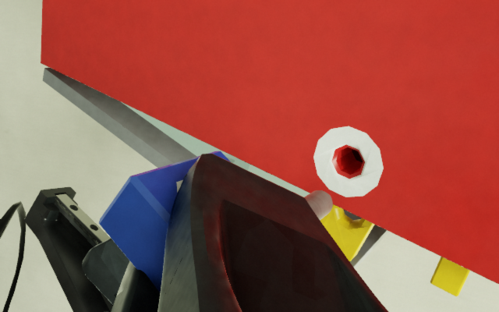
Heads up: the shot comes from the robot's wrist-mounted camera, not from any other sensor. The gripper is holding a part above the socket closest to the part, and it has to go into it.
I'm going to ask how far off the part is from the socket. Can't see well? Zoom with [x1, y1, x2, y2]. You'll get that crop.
[300, 110, 460, 270]
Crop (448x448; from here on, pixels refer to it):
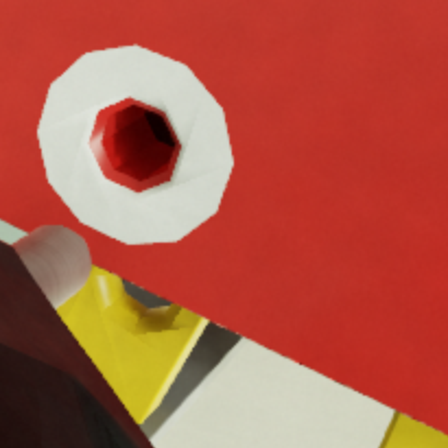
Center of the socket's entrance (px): [131, 146]
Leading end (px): [75, 246]
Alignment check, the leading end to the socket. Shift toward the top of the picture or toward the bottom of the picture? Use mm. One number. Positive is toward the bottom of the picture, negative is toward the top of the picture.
-1
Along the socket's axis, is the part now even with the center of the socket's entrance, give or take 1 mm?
No
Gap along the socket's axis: 25 mm
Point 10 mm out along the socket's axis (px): [89, 174]
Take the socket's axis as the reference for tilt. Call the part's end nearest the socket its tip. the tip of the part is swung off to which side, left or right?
left
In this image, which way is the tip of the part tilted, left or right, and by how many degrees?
Left, 6 degrees
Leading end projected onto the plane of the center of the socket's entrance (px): [182, 166]
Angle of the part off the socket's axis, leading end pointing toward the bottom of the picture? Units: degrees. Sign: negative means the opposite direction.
6
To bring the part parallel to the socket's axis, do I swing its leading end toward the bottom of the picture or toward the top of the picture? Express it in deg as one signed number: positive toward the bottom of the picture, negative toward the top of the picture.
-6
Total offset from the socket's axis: 5 mm
